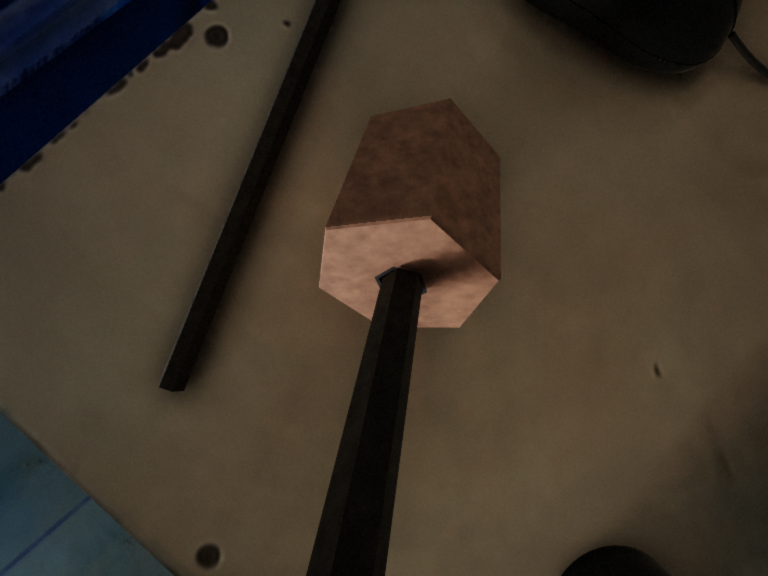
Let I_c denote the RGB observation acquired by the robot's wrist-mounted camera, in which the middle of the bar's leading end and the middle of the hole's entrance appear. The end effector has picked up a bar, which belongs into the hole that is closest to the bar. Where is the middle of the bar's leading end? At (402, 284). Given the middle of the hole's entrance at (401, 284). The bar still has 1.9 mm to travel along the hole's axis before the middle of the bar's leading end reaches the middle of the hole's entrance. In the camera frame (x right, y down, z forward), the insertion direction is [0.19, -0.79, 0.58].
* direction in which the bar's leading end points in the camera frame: [0.17, -0.68, 0.72]
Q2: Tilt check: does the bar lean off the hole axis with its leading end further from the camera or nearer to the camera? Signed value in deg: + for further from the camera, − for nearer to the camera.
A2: 10
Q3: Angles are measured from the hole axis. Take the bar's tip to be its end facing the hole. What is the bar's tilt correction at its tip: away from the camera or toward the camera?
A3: The tip needs 10° toward the camera.
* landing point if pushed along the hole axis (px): (403, 278)
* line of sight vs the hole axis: 53 degrees
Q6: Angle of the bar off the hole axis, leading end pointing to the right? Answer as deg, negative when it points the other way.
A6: 0
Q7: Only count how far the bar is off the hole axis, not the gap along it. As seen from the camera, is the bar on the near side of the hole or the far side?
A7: near
